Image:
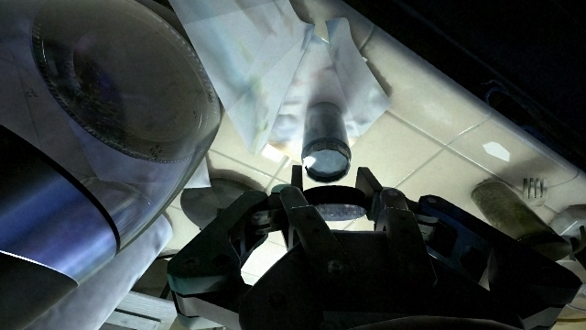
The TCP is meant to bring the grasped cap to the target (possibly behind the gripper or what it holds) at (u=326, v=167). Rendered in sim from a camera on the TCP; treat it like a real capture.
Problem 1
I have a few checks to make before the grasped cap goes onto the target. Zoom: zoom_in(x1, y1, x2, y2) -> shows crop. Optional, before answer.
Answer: zoom_in(270, 110, 390, 230)
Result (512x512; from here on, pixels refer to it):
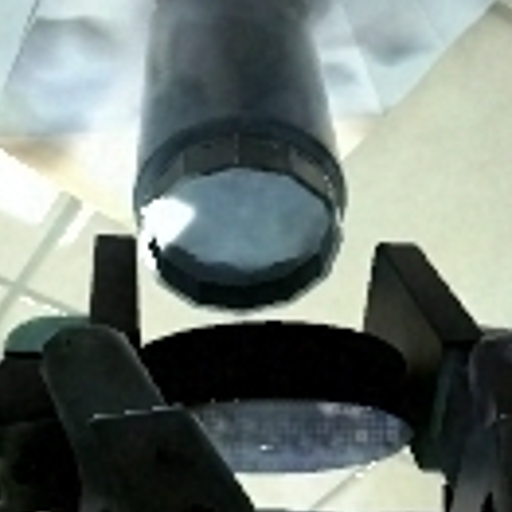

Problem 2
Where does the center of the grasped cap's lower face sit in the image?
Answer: (262, 369)

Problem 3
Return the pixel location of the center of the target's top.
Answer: (240, 243)

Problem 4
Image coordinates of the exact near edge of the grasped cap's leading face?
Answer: (258, 319)

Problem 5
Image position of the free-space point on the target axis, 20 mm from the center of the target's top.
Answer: (244, 316)

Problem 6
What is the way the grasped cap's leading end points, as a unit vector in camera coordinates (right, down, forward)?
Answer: [0.03, -0.90, 0.44]

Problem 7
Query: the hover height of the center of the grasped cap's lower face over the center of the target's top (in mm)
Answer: 35.0 mm

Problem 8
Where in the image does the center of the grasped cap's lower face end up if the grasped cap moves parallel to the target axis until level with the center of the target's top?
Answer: (252, 232)

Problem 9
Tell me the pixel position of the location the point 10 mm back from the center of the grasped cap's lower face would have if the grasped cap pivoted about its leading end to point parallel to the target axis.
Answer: (265, 418)

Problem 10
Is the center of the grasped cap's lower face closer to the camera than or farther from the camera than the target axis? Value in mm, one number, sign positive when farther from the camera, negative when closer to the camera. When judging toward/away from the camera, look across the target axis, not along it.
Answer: -2.6

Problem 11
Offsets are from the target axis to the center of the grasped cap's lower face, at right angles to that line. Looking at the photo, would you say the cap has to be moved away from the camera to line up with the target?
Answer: Yes

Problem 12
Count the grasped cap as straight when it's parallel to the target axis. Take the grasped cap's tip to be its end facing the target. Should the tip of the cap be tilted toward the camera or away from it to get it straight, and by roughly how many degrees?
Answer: Away from the camera, 24.4°

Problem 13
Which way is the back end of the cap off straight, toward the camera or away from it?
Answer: Away from the camera, by 24.4°.
